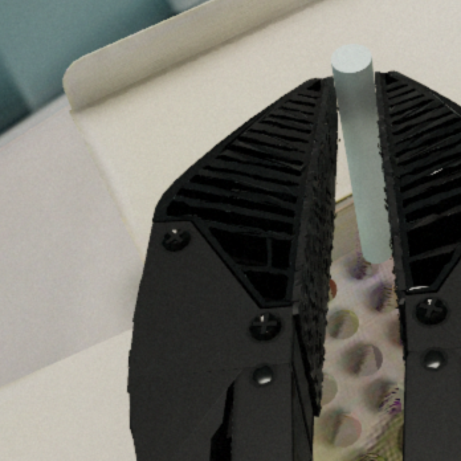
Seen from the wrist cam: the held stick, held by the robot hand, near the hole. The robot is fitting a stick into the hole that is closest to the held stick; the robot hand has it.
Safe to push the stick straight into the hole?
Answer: Yes. It's lined up and straight, so push it straight in.

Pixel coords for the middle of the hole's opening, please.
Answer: (385,298)

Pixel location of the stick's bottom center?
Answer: (377,251)

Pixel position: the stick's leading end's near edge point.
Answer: (379,264)

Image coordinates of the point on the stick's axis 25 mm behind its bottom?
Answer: (369,192)

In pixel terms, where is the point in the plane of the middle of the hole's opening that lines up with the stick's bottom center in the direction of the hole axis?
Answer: (386,298)

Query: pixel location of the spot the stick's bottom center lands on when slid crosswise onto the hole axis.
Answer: (377,251)

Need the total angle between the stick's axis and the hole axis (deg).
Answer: 2
